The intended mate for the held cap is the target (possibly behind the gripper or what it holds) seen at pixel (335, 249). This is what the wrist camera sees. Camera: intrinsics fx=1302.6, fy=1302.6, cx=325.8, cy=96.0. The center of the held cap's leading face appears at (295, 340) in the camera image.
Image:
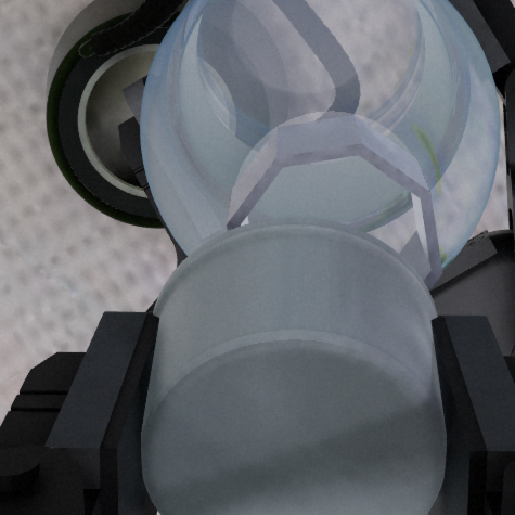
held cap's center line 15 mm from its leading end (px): (294, 424)
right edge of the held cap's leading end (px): (440, 334)
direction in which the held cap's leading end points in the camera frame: [-0.01, -0.43, 0.90]
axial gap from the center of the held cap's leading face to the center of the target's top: 7.5 mm
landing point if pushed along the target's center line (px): (295, 317)
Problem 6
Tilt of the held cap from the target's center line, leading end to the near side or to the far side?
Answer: near side
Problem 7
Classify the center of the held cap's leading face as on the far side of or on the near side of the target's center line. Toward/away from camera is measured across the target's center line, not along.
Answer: far side
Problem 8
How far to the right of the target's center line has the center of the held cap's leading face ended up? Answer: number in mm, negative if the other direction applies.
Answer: -5.4
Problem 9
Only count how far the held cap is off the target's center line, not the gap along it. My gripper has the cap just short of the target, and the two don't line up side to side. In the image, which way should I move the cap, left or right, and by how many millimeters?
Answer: Right, 5.4 mm
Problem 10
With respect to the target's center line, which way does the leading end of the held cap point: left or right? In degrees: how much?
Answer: 1° right
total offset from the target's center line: 10.0 mm
